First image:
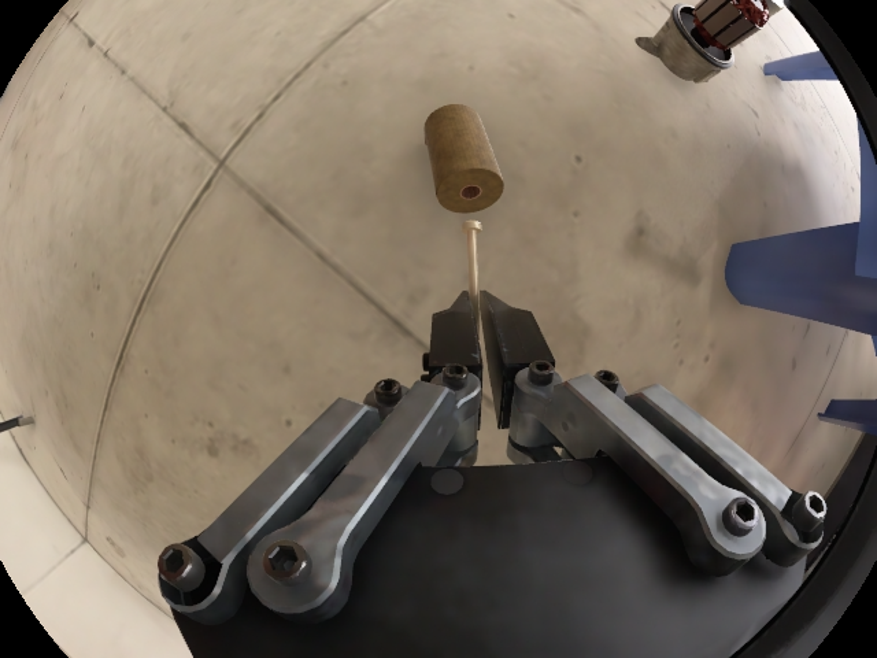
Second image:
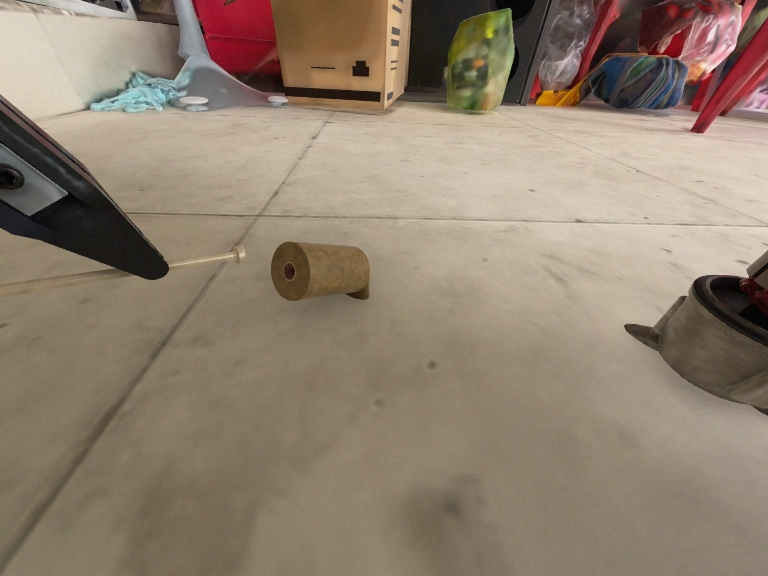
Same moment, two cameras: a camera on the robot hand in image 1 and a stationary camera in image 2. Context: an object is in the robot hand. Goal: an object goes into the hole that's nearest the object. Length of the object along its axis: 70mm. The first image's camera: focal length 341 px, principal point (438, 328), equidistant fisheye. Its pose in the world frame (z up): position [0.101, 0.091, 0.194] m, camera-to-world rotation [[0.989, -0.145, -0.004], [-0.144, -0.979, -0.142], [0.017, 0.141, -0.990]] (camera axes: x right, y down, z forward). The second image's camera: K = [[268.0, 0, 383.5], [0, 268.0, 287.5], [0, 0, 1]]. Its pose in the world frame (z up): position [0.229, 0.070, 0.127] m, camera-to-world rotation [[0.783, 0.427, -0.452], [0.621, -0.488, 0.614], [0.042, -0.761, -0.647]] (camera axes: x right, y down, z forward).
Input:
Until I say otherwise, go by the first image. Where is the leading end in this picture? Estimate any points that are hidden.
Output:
(471, 223)

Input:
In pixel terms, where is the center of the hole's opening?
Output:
(470, 192)

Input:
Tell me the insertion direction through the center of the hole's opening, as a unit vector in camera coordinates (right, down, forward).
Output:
[-0.14, -0.93, 0.33]

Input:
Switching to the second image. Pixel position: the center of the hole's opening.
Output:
(289, 271)

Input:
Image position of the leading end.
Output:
(244, 254)

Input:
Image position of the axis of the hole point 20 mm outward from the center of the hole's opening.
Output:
(253, 272)

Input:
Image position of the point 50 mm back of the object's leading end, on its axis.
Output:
(82, 278)

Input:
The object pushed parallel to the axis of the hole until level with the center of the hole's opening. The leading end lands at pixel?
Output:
(287, 255)

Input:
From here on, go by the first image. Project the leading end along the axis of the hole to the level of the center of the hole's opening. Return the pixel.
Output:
(461, 182)

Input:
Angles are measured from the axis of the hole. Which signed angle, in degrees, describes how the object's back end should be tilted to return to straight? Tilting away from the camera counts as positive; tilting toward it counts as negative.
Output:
-13°

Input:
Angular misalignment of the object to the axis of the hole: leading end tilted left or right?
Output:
Right

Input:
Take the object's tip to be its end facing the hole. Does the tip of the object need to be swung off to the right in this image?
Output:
No.

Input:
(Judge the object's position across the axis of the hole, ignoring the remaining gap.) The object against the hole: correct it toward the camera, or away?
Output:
away

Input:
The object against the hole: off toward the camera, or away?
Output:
toward the camera

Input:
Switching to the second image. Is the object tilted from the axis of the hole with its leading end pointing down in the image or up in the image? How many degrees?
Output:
Up, 10°

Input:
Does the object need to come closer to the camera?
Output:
Yes.

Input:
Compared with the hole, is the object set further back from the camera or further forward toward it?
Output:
Further back
